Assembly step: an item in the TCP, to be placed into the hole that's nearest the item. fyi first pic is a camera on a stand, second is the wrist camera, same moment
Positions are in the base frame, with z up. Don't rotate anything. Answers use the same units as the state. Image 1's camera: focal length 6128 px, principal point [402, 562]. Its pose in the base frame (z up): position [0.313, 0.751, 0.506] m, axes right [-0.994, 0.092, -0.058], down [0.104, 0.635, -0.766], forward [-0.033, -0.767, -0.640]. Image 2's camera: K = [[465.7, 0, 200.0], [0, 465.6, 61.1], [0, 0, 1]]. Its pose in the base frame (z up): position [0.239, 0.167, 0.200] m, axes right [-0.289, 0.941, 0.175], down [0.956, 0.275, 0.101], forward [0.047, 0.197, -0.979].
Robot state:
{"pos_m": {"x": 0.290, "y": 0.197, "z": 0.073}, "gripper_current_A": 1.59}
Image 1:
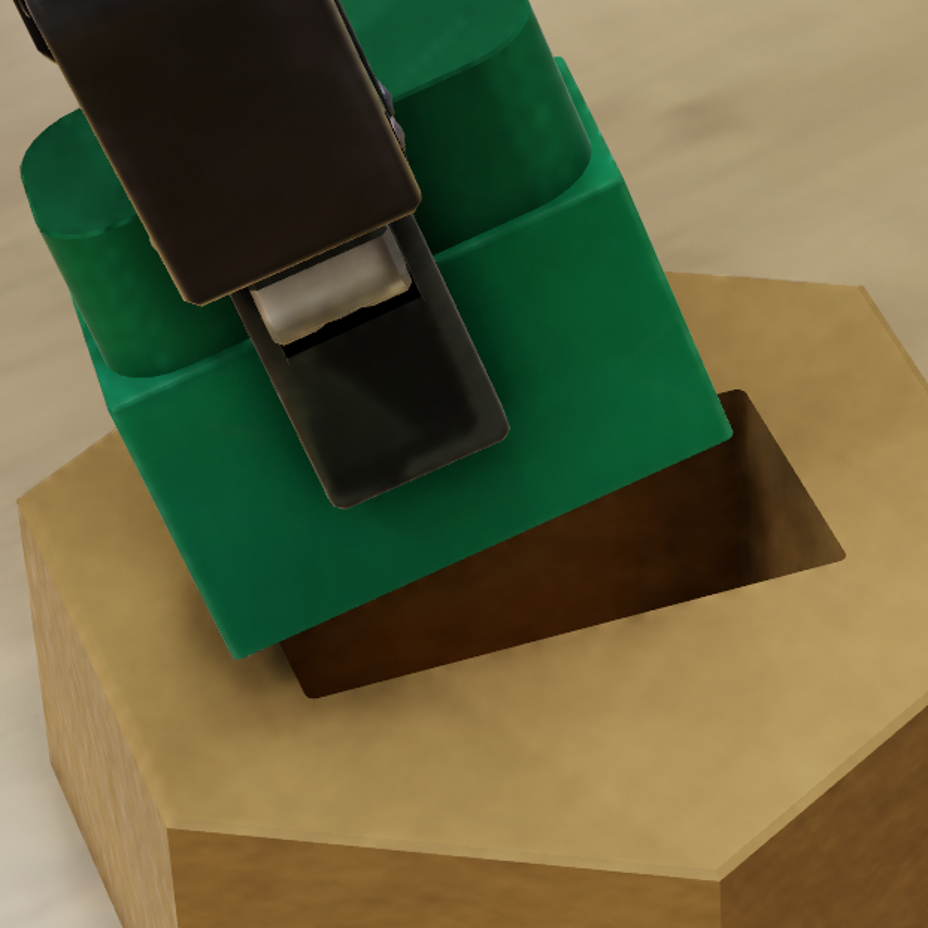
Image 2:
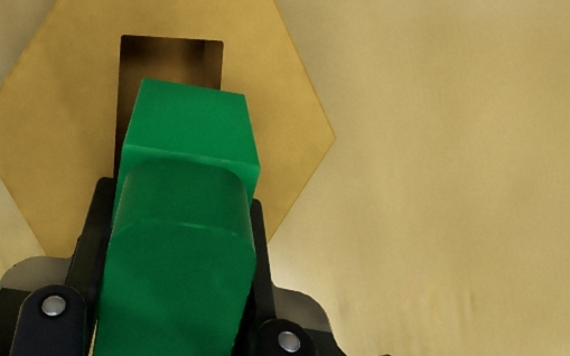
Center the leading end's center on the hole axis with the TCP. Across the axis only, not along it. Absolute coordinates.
{"x": 0.281, "y": 0.193, "z": 0.073}
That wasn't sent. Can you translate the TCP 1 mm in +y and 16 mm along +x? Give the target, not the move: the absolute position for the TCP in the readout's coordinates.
{"x": 0.306, "y": 0.198, "z": 0.073}
